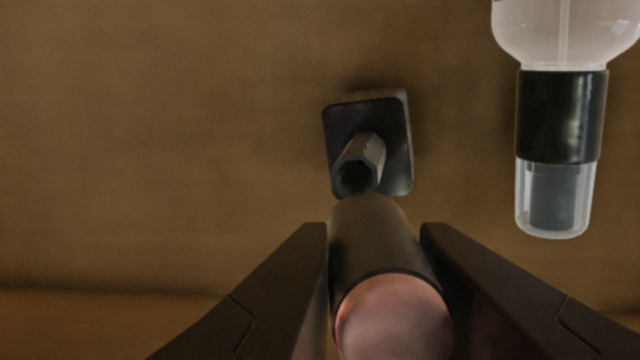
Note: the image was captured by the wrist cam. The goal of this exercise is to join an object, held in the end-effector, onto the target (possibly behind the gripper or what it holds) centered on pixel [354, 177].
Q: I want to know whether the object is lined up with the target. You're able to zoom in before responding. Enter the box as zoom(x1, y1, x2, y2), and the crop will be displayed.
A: zoom(220, 90, 450, 320)
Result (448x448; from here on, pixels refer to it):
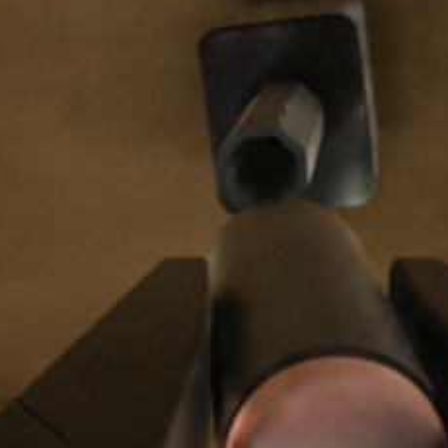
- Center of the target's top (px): [261, 171]
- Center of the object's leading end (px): [285, 278]
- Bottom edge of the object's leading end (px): [284, 356]
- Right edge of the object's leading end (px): [367, 278]
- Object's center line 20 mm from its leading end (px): [303, 345]
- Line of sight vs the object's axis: 17°

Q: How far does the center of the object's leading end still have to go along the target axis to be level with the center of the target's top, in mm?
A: Hard to tell from nearly end-on: probably 22 to 39 mm. A side view would settle it.
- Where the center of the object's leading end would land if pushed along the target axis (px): [307, 195]
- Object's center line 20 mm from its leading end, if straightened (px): [266, 348]

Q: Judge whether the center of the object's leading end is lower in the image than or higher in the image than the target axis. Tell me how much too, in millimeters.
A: 3.0 mm lower

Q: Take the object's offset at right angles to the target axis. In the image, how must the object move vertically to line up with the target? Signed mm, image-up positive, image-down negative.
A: +3.0 mm

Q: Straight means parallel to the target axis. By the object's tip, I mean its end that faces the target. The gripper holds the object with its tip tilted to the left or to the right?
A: The tip is tilted to the left.

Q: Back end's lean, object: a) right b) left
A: a
